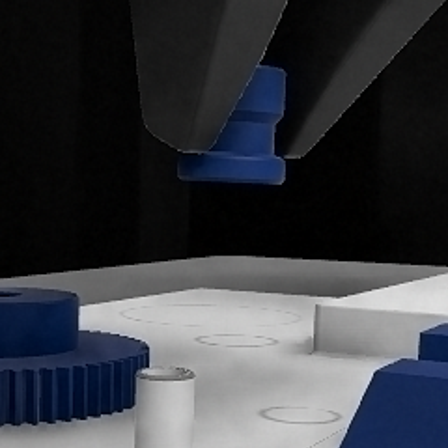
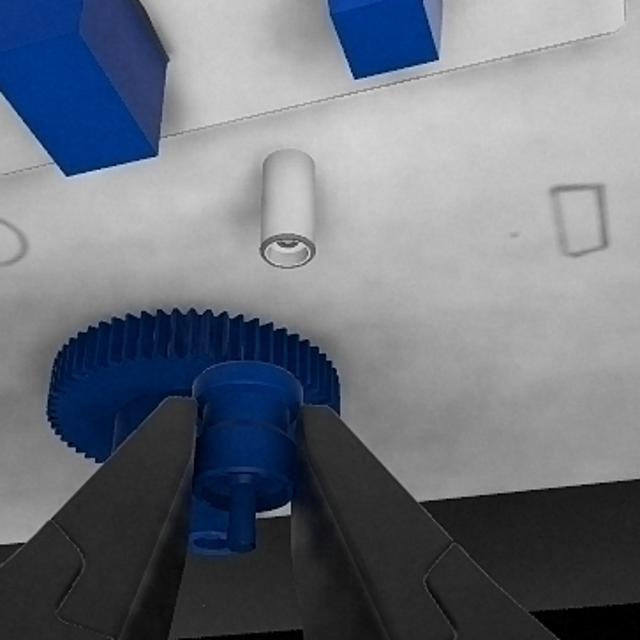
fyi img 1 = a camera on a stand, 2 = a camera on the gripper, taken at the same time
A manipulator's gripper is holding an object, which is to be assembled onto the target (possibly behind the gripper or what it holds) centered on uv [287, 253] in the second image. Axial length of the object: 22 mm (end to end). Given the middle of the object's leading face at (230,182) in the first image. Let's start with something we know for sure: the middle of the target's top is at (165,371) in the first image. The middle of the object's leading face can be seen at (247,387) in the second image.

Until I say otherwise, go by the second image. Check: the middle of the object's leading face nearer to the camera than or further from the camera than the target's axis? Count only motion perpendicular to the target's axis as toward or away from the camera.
nearer
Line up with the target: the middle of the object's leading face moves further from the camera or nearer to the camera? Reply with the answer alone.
further
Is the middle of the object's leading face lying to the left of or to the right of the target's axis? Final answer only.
left
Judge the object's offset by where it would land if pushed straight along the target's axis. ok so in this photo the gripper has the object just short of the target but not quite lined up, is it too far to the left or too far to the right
too far to the left
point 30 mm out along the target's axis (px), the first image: (170,155)
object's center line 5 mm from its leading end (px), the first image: (232,144)
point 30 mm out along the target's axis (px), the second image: (285,433)
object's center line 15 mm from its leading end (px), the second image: (243,492)
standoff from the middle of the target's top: 26.6 mm
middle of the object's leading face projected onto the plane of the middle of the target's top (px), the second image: (253,225)
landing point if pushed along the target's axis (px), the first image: (225,375)
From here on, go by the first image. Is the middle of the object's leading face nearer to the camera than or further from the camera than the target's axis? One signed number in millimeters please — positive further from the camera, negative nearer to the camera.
-1.4
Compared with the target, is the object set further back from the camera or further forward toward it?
Further forward
